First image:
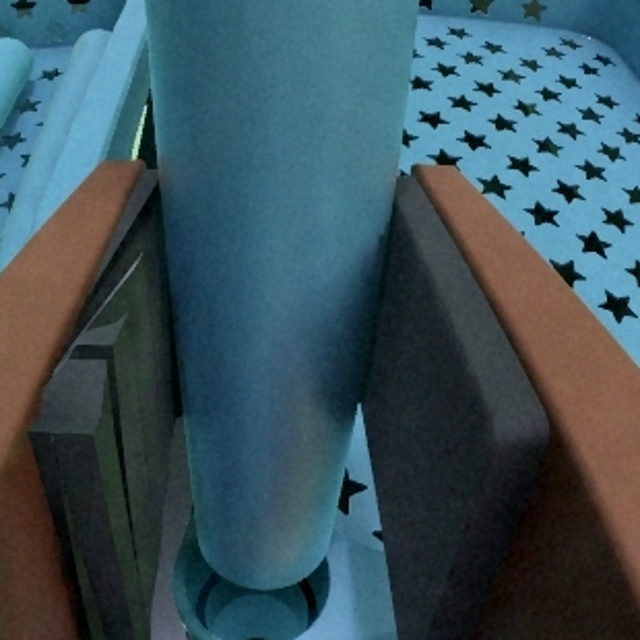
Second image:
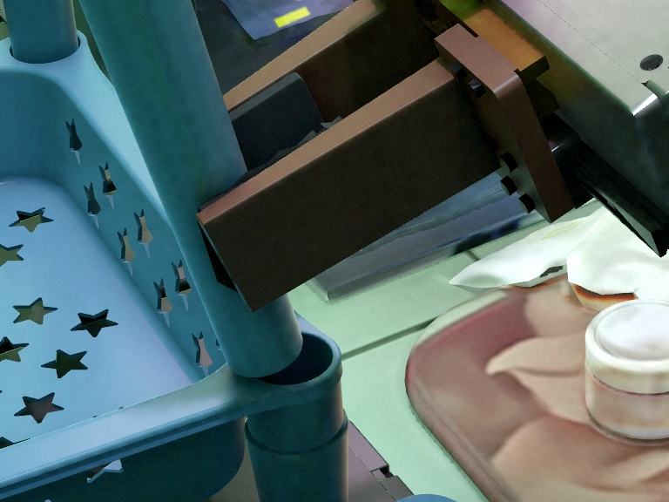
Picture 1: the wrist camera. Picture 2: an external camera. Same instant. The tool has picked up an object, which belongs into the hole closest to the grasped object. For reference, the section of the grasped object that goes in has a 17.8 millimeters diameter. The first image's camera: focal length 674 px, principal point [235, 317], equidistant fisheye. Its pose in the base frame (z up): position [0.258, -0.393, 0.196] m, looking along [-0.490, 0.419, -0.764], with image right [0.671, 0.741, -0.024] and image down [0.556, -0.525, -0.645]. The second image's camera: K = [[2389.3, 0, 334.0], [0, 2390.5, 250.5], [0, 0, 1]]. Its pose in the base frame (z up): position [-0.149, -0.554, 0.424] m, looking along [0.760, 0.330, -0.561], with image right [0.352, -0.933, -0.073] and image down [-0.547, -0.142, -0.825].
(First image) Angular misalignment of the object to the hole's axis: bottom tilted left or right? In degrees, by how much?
left, 1°
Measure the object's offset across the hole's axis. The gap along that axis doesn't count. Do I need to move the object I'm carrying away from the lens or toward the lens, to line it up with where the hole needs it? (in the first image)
I need to move it toward the lens.
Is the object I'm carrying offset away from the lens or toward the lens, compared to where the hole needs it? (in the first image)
It's offset away from the lens.
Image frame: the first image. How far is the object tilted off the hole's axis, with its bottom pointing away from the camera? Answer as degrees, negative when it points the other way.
-11
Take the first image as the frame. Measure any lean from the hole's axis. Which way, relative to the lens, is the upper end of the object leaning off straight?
Away from the lens
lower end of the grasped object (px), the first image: [263, 537]
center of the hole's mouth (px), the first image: [257, 578]
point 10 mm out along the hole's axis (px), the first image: [257, 553]
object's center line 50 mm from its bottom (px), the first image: [276, 201]
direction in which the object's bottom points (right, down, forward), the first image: [0.01, 0.78, 0.62]
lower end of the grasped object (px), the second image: [265, 353]
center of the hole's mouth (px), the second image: [289, 357]
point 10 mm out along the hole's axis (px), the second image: [285, 321]
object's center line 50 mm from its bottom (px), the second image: [201, 177]
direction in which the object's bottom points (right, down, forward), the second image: [0.25, 0.76, 0.60]
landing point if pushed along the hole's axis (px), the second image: [267, 362]
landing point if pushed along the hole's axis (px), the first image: [263, 544]
